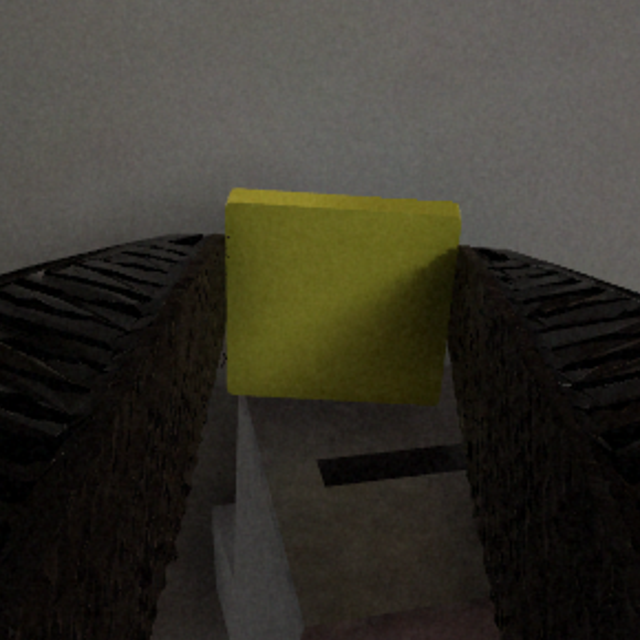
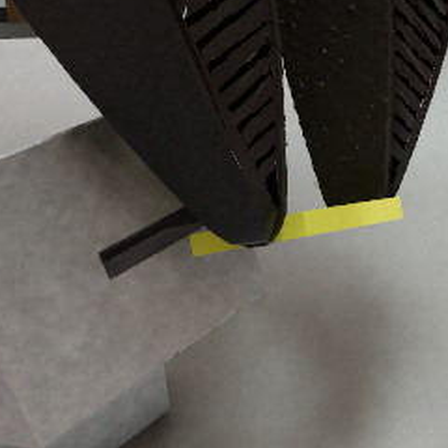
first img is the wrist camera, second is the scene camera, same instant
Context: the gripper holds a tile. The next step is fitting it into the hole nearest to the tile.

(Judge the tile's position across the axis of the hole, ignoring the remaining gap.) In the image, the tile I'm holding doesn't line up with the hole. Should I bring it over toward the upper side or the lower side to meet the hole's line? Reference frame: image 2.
upper

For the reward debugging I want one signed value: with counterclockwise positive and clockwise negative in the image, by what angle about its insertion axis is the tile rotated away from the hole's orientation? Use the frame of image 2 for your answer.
-16°

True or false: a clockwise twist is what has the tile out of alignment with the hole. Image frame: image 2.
True

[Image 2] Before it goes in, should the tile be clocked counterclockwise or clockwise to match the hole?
counterclockwise

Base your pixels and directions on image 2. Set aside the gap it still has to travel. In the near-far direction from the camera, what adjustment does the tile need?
Move it nearer the camera.

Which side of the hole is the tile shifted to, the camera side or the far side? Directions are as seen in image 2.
The far side, 11.9 mm.

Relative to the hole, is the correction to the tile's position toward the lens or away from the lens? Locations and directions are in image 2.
Toward the lens
